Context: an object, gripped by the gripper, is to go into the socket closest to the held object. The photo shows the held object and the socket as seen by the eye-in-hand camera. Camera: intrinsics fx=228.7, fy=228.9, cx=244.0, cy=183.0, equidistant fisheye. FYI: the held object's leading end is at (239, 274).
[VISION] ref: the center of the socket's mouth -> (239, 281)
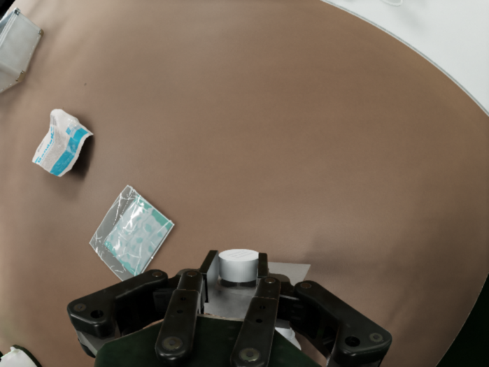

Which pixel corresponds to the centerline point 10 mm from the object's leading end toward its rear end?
(239, 261)

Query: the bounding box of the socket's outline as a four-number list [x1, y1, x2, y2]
[219, 276, 259, 289]

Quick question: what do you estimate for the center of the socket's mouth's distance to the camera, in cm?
18.1 cm

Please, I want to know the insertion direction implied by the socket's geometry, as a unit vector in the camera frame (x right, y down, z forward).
[0.00, 1.00, -0.09]

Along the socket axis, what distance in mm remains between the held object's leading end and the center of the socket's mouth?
9 mm

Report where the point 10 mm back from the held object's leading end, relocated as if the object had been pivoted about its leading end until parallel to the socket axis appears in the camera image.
(239, 261)

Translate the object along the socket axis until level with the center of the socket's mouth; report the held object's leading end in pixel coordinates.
(239, 285)

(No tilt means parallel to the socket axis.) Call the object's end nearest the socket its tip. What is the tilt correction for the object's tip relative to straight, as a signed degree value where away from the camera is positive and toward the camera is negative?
-3.6°

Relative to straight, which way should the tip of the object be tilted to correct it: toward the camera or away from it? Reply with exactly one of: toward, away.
toward

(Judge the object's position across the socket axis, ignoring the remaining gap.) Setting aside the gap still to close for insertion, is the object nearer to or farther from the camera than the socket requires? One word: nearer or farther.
nearer
